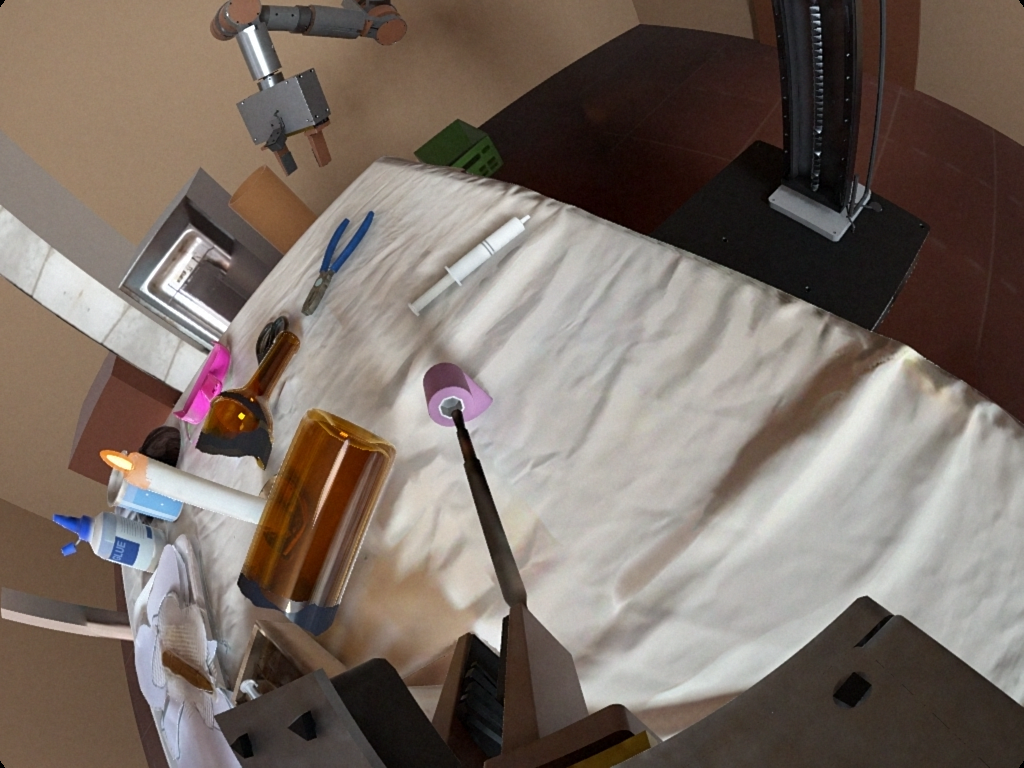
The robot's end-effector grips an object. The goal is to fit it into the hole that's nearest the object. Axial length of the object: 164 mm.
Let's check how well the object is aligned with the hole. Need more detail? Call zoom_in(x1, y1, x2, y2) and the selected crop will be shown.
zoom_in(410, 370, 510, 470)
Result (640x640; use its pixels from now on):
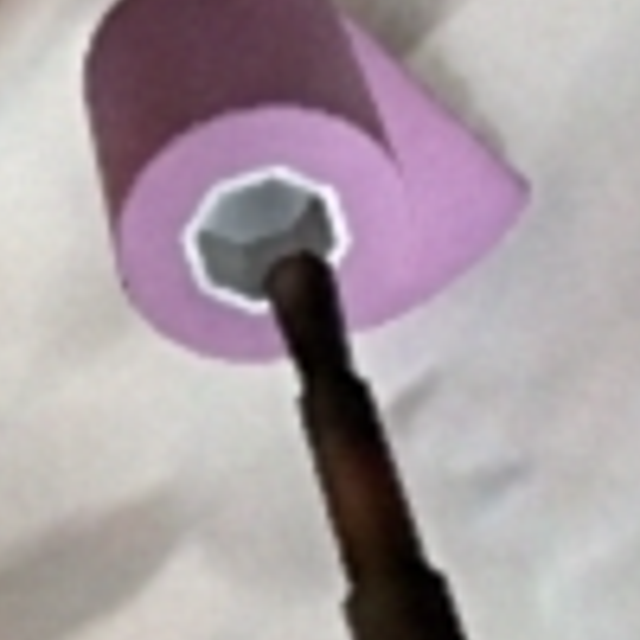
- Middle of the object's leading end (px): (298, 277)
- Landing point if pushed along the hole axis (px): (291, 255)
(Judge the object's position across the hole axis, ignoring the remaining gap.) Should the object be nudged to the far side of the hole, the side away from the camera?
No
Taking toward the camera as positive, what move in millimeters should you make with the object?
2.3 mm
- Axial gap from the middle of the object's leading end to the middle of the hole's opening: 3.7 mm
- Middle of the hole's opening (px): (266, 240)
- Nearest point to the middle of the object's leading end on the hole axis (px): (272, 262)
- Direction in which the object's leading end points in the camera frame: [-0.26, -0.47, 0.84]
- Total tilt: 1°
